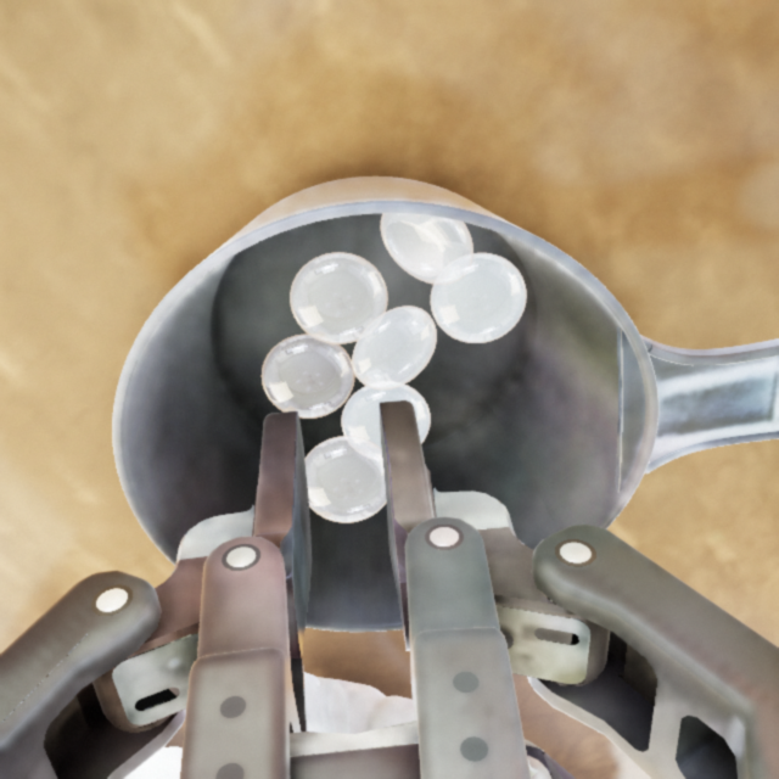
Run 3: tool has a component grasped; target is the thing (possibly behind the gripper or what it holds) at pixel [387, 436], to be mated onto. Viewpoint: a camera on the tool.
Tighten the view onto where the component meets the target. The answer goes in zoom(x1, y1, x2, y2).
zoom(190, 310, 450, 570)
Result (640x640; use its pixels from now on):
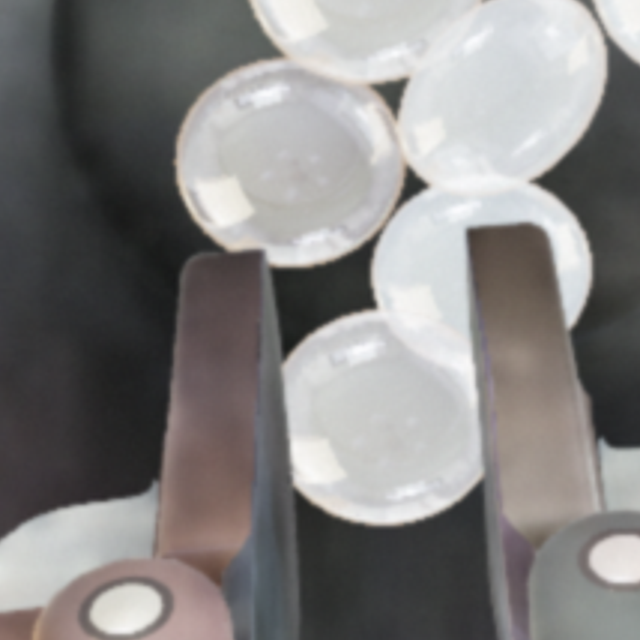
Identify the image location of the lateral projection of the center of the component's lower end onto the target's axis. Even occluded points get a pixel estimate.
(492, 356)
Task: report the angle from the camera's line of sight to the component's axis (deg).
30.6°
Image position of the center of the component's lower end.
(384, 396)
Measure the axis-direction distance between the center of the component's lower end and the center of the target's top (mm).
6.5 mm
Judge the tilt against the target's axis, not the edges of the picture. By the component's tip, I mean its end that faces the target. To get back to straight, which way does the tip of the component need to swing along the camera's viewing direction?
Toward the camera
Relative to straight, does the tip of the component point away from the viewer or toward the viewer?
away
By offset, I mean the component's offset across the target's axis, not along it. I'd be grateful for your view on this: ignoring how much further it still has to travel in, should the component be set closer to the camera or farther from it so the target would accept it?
closer
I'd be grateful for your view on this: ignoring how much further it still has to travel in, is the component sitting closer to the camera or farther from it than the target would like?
farther
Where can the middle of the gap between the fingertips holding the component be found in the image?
(378, 341)
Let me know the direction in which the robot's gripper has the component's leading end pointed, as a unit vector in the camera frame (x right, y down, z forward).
[-0.07, -0.43, 0.90]
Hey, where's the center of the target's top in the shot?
(486, 310)
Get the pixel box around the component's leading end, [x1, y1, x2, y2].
[276, 301, 492, 488]
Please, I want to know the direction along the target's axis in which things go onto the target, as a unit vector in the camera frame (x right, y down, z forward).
[-0.07, -0.53, 0.84]
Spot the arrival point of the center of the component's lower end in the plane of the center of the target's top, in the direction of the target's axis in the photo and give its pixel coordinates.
(382, 350)
